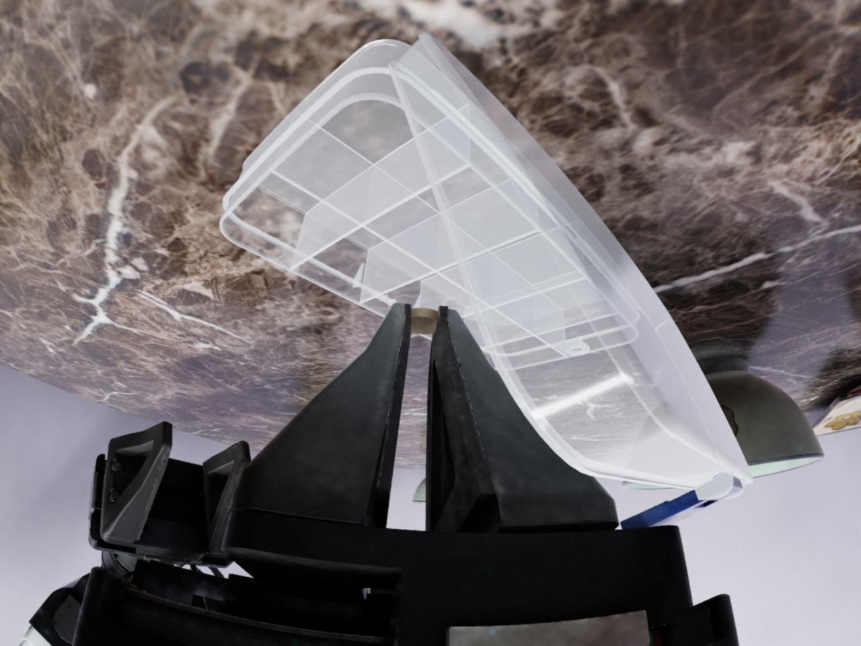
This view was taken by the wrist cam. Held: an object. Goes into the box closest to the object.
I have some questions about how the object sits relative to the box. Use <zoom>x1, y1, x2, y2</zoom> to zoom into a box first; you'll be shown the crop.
<zoom>330, 200, 540, 410</zoom>
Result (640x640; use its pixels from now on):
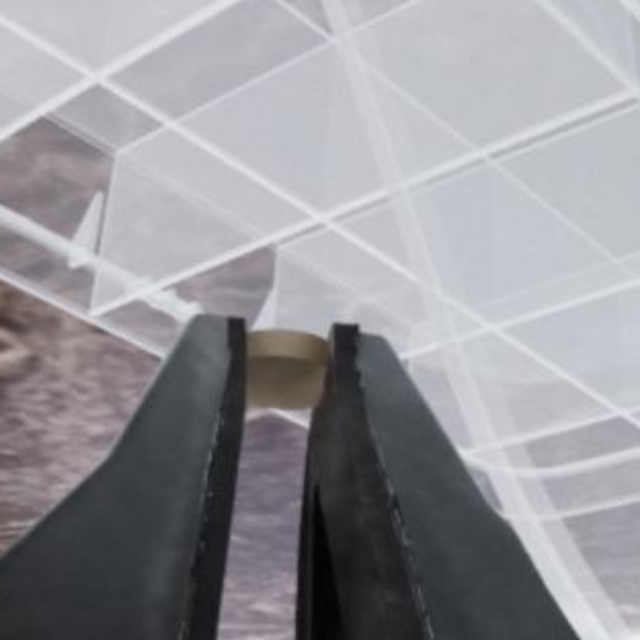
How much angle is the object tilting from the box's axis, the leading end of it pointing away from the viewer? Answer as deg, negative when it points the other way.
1
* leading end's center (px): (283, 343)
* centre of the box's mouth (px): (288, 322)
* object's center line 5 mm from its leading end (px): (280, 390)
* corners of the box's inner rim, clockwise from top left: (94, 316), (321, 222), (487, 328), (262, 399)
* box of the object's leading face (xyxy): [222, 315, 344, 370]
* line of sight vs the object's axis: 63°
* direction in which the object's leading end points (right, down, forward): [0.06, -0.90, 0.43]
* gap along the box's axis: 2.3 mm
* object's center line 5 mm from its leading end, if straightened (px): (280, 391)
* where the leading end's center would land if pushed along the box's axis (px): (285, 322)
